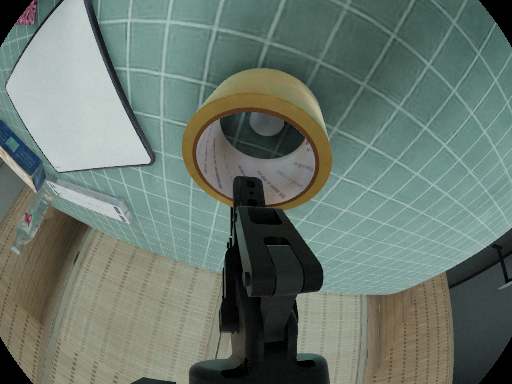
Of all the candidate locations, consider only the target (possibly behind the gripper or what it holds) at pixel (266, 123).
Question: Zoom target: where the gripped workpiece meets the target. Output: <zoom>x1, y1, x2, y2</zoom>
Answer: <zoom>190, 40, 360, 210</zoom>
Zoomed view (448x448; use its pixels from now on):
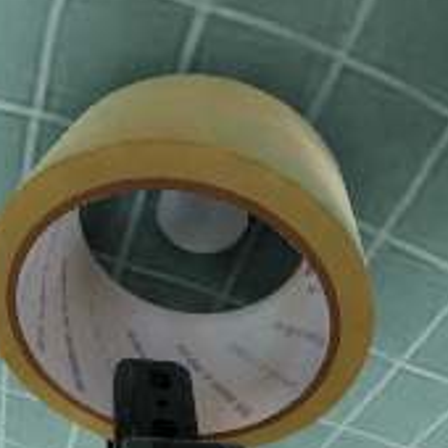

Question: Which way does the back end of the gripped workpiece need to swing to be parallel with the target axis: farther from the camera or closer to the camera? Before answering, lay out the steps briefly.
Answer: If it were straight, the gripped workpiece would be seen about 31° from end-on
It's seen about 30° from end-on
Its back end leans 31 - 30 = 1° closer to the camera, so its leading end points farther from the camera
So: farther
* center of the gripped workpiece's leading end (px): [193, 221]
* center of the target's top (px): [200, 218]
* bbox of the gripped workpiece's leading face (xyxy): [47, 73, 347, 335]
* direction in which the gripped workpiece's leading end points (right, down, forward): [0.14, -0.74, 0.66]
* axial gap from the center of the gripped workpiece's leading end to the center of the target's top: 1.5 mm
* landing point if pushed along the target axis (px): [194, 219]
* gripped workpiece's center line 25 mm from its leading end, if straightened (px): [182, 267]
